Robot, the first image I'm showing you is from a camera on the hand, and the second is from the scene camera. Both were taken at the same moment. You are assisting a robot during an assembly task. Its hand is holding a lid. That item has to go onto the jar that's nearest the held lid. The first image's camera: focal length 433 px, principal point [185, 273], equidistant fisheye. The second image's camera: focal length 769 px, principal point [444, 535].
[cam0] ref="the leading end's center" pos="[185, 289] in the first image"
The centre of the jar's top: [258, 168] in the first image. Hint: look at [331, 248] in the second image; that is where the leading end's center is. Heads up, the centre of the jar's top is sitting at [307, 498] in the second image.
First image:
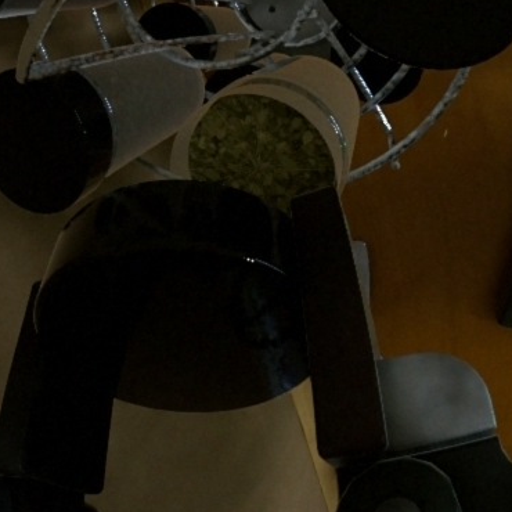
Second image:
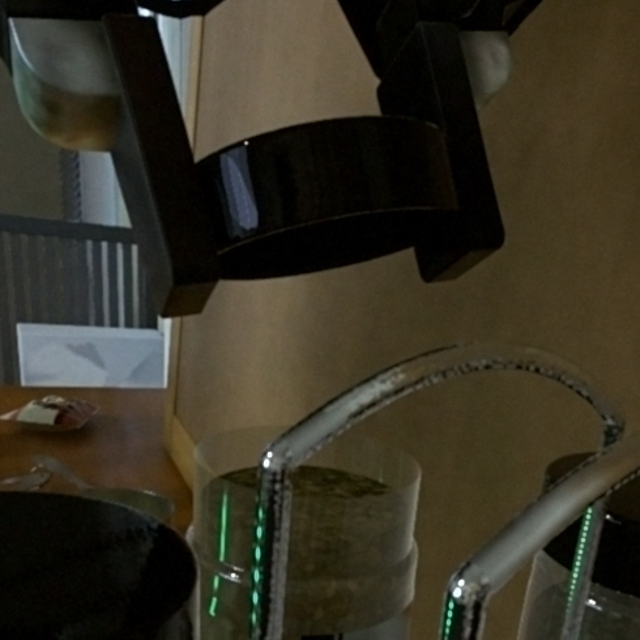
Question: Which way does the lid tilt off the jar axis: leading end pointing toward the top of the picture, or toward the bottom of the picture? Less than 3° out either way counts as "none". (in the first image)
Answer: up
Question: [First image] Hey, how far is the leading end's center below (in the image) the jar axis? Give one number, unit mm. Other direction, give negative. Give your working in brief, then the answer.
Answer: Leading end at [185, 289], jar at [258, 168]
Gap along the axis ≈ 42.6 mm
Pushed straight on, it lands at [253, 193]
Its miss has a component of 24.7 px toward the bottom of the picture
Scale that way ≈ 3.77 px/mm
Offset = 24.7 / 3.77 = 6.6 mm
Answer: +6.6
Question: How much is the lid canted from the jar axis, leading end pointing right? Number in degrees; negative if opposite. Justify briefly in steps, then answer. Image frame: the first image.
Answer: Leading end at [185, 289]
10 mm back along its center line: [180, 338]
If it were straight, that would be at [158, 325]
The difference has a component of 20.0 px right
At about 6.21 px/mm, that's 20.0 / 6.21 = 3.2 mm
Its rear end leans asin(3.2 / 10) = 19° that way, so its leading end points left
Answer: -19
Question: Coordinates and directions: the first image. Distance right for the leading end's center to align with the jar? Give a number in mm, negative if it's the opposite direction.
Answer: +0.6
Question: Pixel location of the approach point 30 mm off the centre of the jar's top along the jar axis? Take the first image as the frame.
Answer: [215, 222]
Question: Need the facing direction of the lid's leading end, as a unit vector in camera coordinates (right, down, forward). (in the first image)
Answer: [0.07, -0.74, 0.67]
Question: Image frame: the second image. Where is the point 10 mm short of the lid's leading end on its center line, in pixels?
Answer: [317, 185]
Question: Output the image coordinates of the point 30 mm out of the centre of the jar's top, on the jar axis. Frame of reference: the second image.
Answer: [319, 330]
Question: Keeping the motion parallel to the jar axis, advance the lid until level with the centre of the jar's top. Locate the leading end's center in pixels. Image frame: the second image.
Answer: [314, 486]
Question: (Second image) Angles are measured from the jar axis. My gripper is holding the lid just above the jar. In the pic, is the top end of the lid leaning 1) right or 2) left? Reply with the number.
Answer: 2
